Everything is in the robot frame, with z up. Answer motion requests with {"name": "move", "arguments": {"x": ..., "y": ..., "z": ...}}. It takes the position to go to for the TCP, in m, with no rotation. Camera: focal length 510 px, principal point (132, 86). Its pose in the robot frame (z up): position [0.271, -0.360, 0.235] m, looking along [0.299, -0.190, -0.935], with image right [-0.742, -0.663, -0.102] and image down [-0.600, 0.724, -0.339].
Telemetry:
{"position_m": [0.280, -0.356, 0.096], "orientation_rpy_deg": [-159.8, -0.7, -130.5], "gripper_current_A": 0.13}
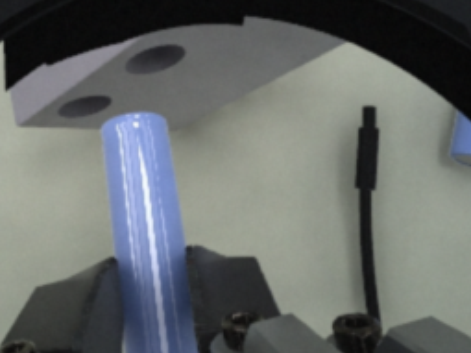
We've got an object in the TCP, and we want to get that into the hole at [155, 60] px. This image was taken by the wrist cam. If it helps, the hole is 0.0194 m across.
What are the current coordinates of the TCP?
[0.280, -0.356, 0.096]
